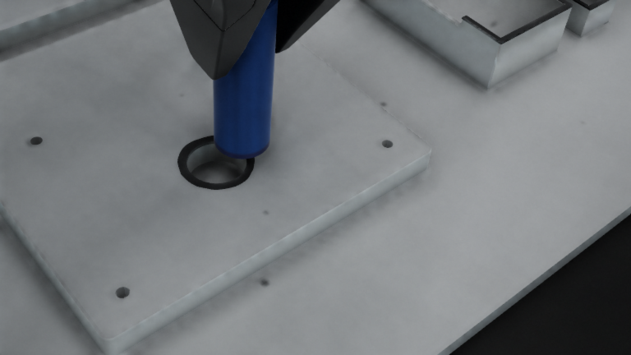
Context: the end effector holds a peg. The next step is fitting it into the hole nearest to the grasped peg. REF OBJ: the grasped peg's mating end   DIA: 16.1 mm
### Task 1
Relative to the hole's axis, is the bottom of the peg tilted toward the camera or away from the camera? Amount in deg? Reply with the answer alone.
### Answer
Away, 1°
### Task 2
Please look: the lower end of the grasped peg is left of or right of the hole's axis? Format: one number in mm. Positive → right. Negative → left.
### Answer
7.2
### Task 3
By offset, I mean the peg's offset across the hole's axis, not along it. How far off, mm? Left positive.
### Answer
-7.2 mm
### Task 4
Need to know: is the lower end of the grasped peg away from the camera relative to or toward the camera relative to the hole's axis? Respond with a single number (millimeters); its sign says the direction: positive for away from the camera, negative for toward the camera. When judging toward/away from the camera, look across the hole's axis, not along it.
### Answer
3.3
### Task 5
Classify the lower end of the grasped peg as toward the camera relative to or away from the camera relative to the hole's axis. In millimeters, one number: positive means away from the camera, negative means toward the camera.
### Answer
3.3
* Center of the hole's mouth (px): [216, 161]
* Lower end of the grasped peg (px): [242, 140]
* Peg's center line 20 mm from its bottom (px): [243, 86]
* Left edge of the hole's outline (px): [186, 161]
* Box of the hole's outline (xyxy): [187, 141, 246, 183]
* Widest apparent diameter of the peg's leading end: 56 px
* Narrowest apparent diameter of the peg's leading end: 39 px
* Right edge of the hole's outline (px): [247, 161]
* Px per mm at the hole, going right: 3.5
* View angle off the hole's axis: 45°
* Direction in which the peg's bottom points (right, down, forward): [-0.08, 0.68, 0.72]
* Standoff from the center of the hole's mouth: 5.3 mm
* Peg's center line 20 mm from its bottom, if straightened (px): [242, 86]
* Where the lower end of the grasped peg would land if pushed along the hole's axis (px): [241, 153]
